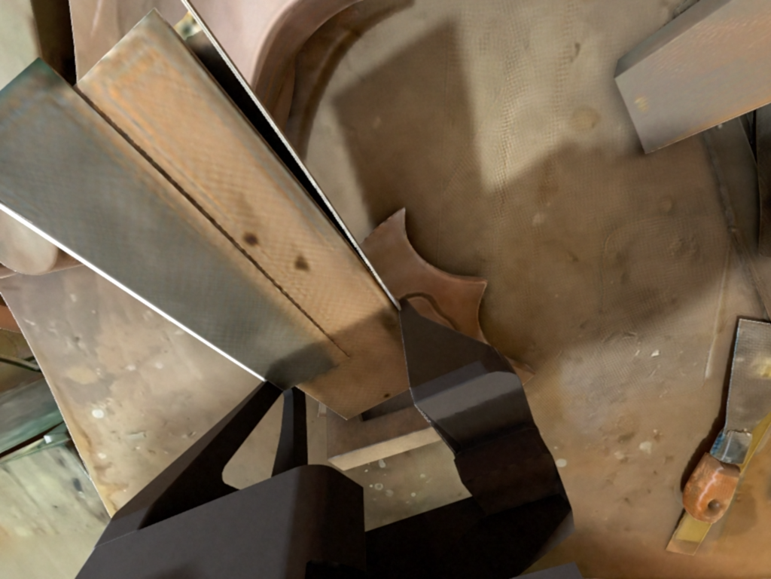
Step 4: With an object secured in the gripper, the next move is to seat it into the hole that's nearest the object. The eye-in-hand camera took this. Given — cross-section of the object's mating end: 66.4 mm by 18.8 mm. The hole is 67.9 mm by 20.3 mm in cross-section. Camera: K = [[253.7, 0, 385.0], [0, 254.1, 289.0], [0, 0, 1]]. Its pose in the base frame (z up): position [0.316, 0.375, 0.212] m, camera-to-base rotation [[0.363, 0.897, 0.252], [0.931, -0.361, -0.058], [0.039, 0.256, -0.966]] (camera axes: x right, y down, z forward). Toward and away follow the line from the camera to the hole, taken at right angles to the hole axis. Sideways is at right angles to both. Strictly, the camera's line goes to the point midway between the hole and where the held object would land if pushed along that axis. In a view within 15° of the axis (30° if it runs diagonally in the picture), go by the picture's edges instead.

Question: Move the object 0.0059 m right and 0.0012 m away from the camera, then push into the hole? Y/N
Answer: No. Swing the object's back end 12° right and 9° toward the camera, pivoting on its leading end. Then make that move, and push it straight in.
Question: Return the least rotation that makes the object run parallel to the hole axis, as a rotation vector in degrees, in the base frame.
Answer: [-6, 6, -13]
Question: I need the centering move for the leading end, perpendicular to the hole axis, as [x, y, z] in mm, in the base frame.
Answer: [-0.8, 5.6, -2.3]
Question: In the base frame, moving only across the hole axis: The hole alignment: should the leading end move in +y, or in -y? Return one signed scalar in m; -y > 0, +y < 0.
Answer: -0.0056
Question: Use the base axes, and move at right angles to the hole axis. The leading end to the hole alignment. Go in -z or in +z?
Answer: -z
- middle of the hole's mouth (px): (403, 392)
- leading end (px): (388, 384)
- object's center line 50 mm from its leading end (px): (337, 335)
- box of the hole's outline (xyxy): [352, 364, 459, 421]
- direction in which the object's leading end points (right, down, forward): [0.49, 0.67, 0.55]
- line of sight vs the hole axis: 27°
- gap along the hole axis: 0.0194 m
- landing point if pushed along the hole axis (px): (396, 398)
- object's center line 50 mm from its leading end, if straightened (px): (361, 334)
